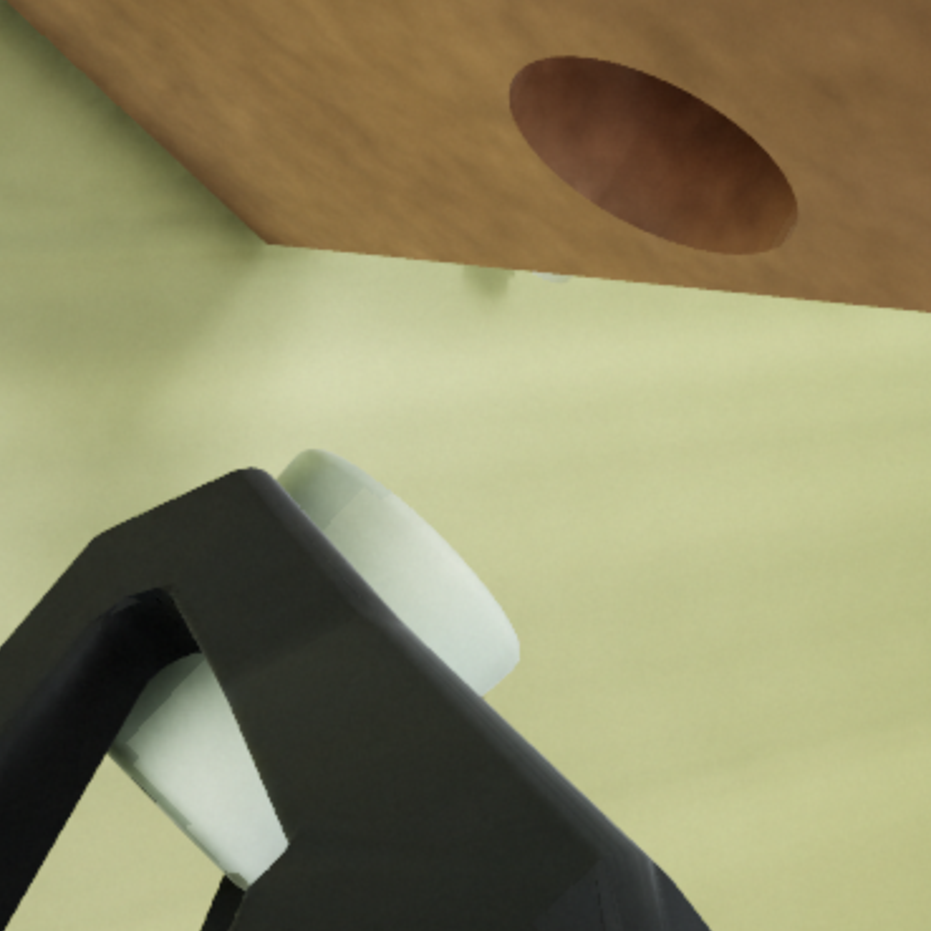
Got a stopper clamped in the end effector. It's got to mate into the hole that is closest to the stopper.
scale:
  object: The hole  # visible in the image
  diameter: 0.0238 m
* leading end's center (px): [413, 552]
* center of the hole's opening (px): [649, 160]
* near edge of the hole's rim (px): [689, 92]
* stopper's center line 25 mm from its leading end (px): [166, 800]
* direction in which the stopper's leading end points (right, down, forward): [0.71, -0.69, 0.16]
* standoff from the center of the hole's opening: 3.50 cm
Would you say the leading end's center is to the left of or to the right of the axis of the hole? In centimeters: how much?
left, 0.02 cm
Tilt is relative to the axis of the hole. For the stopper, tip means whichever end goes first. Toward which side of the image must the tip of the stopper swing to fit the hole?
Left
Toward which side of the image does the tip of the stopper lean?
Right
